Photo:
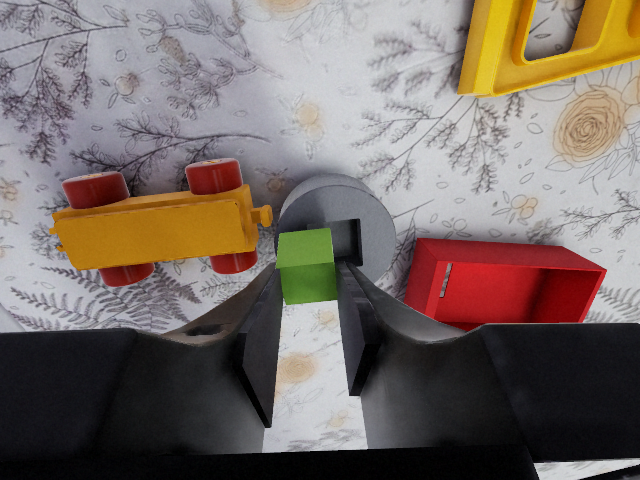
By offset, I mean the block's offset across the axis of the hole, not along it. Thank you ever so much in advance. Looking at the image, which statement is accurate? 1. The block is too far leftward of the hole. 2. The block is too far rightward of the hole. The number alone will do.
1
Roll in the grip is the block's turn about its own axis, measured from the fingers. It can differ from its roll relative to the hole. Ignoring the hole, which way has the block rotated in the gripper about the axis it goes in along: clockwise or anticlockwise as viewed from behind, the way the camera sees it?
anticlockwise
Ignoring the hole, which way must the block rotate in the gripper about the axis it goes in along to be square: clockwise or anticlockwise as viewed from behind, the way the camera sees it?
clockwise
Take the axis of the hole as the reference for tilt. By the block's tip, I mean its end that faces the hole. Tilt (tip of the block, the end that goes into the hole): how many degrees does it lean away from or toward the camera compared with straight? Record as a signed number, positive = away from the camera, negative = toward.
-16°
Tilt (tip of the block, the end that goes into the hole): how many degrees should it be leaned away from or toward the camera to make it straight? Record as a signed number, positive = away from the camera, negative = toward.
16°
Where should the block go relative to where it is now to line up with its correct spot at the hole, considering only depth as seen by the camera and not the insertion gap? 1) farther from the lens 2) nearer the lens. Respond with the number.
1
